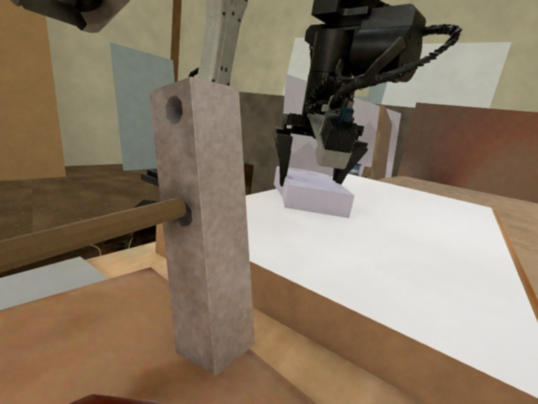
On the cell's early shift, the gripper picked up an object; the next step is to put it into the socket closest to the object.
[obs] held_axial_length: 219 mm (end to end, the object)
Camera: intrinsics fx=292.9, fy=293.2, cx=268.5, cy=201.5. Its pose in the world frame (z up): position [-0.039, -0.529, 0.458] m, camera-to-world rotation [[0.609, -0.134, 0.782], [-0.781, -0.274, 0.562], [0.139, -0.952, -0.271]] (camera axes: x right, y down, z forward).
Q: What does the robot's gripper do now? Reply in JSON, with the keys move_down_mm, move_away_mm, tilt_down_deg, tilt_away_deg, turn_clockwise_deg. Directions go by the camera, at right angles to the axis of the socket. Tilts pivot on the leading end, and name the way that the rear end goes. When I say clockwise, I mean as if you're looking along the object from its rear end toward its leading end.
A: {"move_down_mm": 3.7, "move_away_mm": 3.8, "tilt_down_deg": -5, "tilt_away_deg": -1, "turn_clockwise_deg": 0}

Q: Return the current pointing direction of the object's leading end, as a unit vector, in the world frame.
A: [1.00, 0.03, 0.08]

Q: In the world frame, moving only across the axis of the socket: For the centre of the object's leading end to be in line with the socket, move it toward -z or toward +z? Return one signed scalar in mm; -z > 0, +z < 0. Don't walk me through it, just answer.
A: +5

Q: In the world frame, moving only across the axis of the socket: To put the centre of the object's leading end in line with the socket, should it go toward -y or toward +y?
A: +y

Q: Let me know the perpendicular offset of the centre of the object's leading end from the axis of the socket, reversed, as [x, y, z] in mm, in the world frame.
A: [0.0, 2.0, -4.9]

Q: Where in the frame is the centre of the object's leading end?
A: (179, 207)

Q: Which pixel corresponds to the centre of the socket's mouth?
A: (183, 214)

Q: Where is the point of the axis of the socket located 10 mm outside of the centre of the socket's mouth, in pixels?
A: (164, 218)

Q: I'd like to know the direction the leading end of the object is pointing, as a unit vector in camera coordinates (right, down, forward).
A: [0.60, -0.21, 0.77]

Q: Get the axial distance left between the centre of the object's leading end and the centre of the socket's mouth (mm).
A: 4

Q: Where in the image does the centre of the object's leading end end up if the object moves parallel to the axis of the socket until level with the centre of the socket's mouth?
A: (186, 205)

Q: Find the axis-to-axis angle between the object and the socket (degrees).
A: 5
